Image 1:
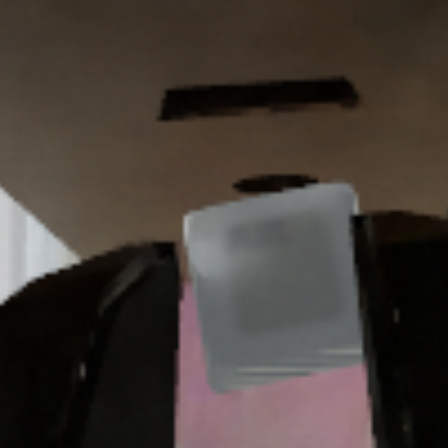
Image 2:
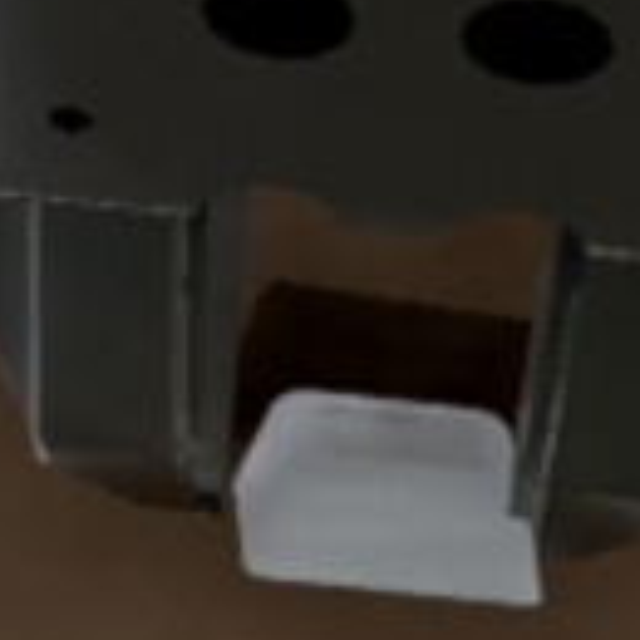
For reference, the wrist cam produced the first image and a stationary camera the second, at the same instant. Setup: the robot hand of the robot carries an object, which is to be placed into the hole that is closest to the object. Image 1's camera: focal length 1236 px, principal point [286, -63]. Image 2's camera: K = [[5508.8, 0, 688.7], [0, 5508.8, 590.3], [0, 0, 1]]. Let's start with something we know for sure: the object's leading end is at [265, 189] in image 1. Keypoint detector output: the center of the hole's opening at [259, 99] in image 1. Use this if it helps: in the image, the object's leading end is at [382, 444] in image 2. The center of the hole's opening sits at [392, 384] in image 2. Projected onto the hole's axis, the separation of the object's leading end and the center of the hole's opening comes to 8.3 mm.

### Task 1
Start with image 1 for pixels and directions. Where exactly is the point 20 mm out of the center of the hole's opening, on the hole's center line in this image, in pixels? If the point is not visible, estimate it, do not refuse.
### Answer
[269, 321]
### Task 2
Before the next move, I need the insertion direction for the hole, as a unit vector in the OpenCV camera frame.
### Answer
[-0.05, -0.91, 0.41]
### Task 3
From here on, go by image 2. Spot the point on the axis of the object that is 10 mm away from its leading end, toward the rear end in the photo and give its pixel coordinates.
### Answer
[394, 502]
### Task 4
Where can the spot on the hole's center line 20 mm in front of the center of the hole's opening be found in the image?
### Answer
[364, 507]
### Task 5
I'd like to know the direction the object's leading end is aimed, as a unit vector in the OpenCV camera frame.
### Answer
[-0.12, -0.34, 0.93]
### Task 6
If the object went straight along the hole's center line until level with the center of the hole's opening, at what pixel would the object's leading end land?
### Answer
[393, 395]
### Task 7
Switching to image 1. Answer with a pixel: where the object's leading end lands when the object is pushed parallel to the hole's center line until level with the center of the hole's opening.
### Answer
[261, 101]
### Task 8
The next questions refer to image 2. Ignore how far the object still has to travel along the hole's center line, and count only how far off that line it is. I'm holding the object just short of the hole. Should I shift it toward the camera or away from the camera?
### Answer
I should shift it toward the camera.
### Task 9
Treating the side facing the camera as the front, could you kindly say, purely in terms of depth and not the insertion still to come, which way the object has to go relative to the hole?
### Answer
Toward the front
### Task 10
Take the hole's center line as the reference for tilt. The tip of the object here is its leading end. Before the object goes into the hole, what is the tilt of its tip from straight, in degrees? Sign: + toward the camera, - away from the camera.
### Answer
-4°
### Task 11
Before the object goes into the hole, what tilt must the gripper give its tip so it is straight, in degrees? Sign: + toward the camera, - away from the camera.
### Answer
+4°
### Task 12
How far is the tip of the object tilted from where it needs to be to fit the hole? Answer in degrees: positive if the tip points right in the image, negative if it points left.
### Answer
-8°
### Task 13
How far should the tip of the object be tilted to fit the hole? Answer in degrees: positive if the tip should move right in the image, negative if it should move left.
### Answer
+8°
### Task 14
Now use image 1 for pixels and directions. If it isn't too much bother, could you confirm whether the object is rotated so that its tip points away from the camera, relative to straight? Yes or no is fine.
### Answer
Yes
